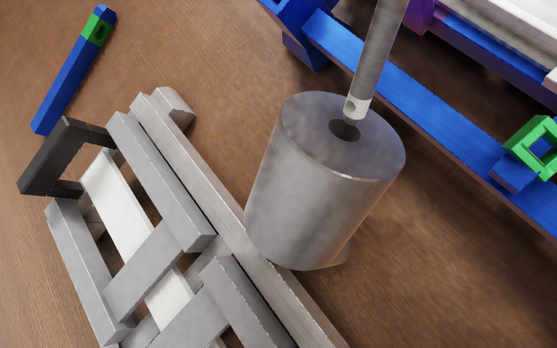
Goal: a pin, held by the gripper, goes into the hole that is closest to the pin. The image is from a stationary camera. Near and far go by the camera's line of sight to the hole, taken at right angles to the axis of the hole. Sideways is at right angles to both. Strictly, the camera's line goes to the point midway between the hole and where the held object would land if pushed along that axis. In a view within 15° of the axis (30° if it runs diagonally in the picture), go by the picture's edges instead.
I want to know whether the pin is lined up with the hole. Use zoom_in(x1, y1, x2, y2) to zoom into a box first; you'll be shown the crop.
zoom_in(300, 40, 430, 170)
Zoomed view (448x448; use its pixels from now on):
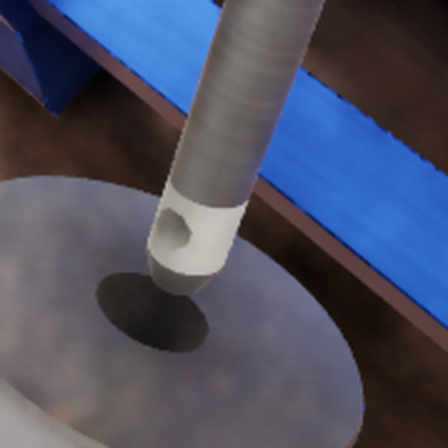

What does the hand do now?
Tilt the pin's rear end 8° to the right and 6° away from the viewer, pivoting on its leading end. Then slide it straight in.

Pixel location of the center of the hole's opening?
(152, 311)

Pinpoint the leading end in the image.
(175, 281)

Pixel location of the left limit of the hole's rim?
(98, 283)

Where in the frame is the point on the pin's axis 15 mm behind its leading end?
(226, 137)

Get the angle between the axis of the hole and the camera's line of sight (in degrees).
58°

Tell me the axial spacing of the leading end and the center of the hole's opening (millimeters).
4 mm

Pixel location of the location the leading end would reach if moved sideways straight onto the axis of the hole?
(171, 276)

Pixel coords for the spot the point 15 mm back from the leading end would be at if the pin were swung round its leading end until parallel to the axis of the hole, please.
(252, 139)

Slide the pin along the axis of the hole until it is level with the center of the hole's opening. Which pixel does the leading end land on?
(156, 315)

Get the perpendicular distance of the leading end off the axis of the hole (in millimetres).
1 mm
